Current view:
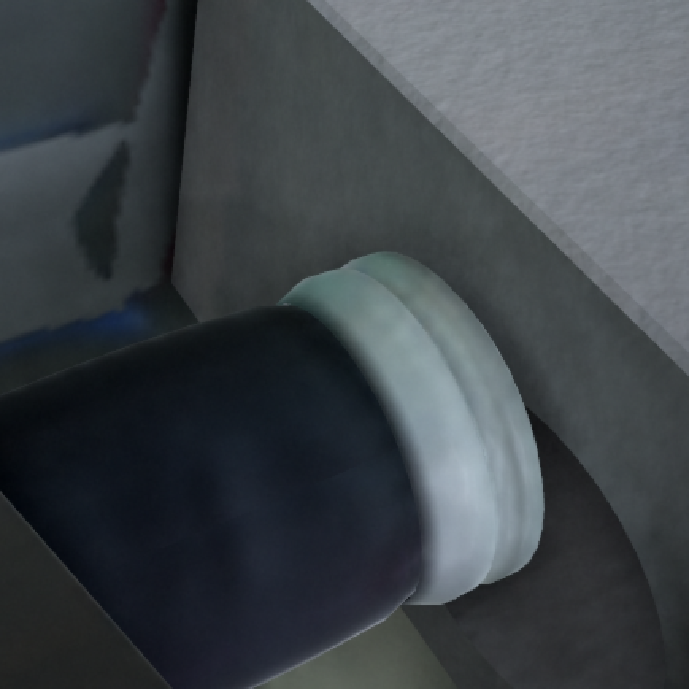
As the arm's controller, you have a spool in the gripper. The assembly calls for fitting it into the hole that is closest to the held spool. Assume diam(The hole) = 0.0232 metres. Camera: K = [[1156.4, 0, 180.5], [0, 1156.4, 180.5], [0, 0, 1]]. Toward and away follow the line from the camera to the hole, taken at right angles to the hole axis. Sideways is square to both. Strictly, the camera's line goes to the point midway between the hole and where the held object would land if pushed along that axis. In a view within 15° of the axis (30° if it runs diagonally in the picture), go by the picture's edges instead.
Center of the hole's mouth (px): [507, 547]
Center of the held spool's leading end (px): [440, 407]
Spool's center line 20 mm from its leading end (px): [133, 532]
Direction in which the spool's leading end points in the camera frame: [0.91, -0.28, 0.32]
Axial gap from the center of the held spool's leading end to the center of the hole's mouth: 1.4 mm
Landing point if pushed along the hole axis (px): [457, 398]
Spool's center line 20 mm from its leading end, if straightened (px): [146, 552]
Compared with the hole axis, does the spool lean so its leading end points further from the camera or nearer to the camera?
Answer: Nearer
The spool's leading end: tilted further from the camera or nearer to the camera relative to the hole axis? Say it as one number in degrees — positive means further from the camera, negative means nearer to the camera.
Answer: -3
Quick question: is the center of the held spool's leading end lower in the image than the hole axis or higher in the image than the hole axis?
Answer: Higher
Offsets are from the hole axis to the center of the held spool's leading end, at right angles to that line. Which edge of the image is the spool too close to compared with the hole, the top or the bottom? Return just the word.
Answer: top
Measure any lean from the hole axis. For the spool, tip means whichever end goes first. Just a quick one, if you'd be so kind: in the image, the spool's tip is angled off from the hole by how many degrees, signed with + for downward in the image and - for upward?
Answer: +4°
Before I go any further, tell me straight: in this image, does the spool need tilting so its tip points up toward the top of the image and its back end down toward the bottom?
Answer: Yes
